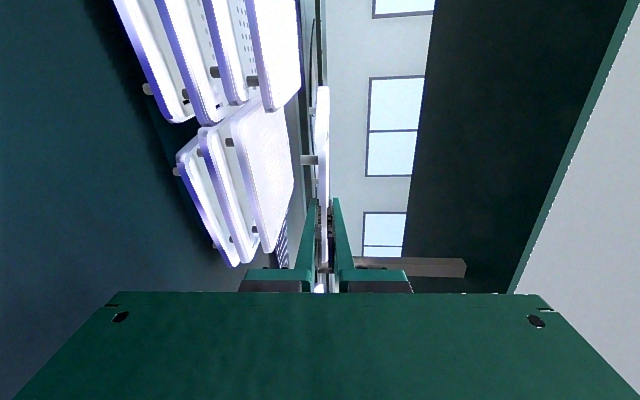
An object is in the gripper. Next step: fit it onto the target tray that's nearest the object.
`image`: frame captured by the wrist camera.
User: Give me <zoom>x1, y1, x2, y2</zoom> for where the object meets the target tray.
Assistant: <zoom>130, 10, 420, 300</zoom>
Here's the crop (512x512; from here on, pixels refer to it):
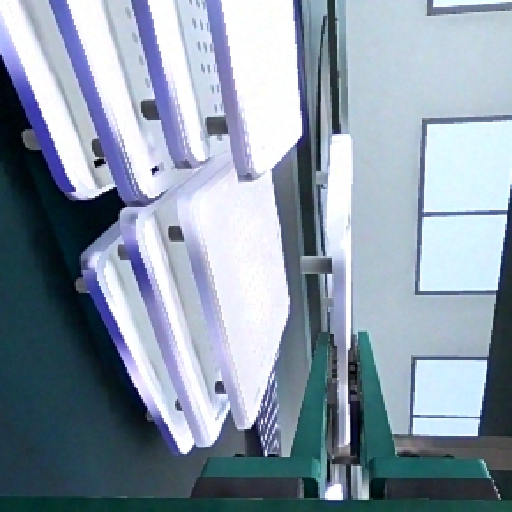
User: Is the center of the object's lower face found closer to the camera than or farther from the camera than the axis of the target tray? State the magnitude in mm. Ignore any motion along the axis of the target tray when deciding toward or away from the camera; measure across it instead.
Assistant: Can't tell exactly from this view: probably between 11.0 mm closer and 4.0 mm farther. I'd look again from closer, or from another side.
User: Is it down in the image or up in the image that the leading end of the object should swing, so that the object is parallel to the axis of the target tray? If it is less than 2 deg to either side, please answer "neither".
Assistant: neither
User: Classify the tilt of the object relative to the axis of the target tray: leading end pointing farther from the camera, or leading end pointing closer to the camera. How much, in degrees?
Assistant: 3.4 deg closer
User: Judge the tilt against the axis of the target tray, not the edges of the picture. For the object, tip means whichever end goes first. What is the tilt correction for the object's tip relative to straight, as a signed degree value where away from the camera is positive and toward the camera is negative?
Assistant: +3.4°
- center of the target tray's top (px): (259, 275)
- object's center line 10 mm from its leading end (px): (334, 289)
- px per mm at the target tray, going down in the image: 1.9
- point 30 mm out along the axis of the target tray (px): (316, 274)
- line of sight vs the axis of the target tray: 74.5 deg
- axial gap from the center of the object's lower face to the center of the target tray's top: 30.0 mm
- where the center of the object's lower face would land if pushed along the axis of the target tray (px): (256, 289)
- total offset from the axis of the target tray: 9.9 mm
